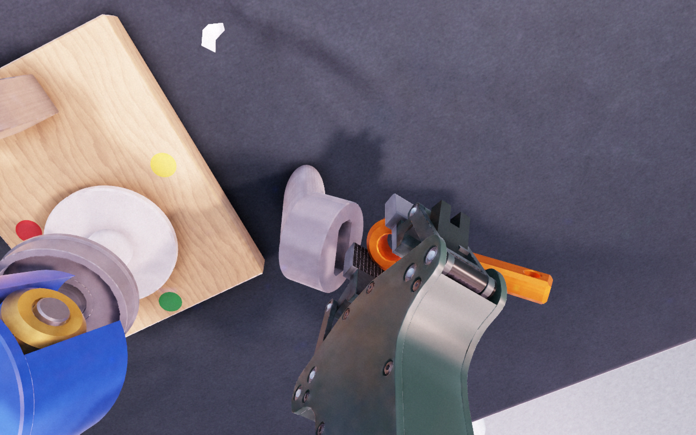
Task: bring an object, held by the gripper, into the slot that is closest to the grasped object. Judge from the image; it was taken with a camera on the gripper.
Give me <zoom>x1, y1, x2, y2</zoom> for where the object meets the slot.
<zoom>280, 60, 570, 350</zoom>
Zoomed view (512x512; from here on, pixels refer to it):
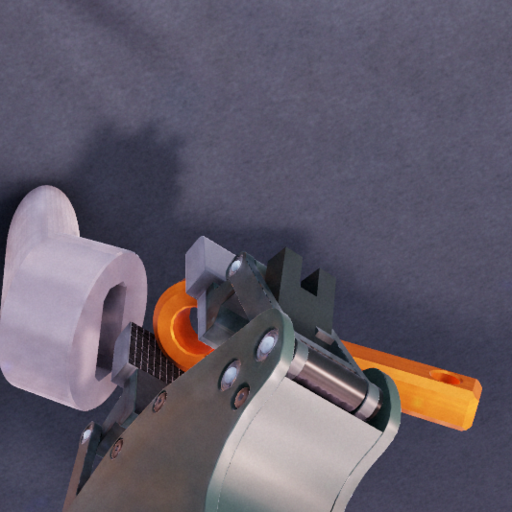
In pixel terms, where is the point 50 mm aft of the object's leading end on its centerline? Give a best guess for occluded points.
(343, 366)
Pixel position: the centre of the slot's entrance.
(110, 331)
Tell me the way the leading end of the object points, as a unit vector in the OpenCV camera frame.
[-0.88, -0.25, 0.41]
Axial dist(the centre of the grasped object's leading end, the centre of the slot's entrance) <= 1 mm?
no
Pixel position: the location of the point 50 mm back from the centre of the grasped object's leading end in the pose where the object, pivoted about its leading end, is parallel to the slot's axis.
(343, 367)
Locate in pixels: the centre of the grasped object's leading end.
(159, 311)
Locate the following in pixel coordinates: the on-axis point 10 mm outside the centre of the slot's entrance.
(144, 342)
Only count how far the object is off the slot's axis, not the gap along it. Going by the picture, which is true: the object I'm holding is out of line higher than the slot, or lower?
higher
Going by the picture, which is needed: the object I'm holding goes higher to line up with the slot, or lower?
lower
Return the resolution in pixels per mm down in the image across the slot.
3.7
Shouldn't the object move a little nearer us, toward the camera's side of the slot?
Yes
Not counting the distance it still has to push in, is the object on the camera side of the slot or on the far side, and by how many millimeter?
On the far side, 4.3 mm.
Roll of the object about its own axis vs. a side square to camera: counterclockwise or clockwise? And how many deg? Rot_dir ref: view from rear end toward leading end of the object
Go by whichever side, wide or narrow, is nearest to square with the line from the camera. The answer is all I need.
counterclockwise, 22°
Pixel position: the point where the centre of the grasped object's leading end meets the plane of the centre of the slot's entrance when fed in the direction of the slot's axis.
(126, 301)
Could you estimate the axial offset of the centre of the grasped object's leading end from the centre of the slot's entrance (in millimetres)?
9.8 mm
